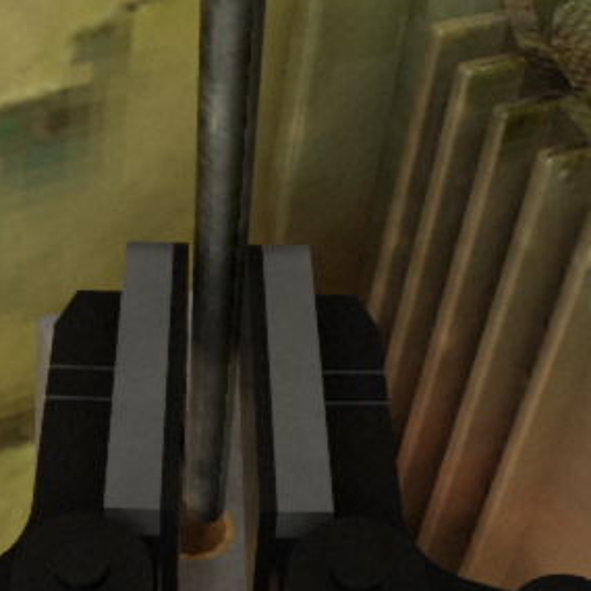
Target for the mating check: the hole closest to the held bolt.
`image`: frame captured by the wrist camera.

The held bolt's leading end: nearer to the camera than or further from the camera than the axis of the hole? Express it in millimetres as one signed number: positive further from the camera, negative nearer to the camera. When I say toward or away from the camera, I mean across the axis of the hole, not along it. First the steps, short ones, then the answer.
Leading end at [205, 505], hole at [190, 527]
Gap along the axis ≈ 3.0 mm
Pushed straight in, it lands at [204, 519]
Its miss has a component of 9.7 px further from the camera
Scale that way ≈ 5.27 px/mm
Offset = 9.7 / 5.27 = 1.8 mm
So: 1.8
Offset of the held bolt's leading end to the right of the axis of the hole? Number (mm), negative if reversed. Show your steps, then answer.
Leading end at [205, 505], hole at [190, 527]
Gap along the axis ≈ 3.0 mm
Pushed straight in, it lands at [204, 519]
Its miss has a component of 12.0 px to the right
Scale that way ≈ 6.88 px/mm
Offset = 12.0 / 6.88 = 1.7 mm
So: 1.7
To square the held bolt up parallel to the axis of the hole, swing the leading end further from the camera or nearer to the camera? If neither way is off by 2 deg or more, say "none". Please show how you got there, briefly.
If it were straight, the held bolt would be seen about 41° from end-on
It's seen about 27° from end-on
Its back end leans 41 - 27 = 14° nearer to the camera, so its leading end points further from the camera
So: Nearer
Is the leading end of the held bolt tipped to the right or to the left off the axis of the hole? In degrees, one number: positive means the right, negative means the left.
2
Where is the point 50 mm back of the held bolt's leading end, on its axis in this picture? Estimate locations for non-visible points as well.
[216, 304]
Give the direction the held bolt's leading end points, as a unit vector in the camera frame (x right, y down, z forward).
[-0.02, 0.51, 0.86]
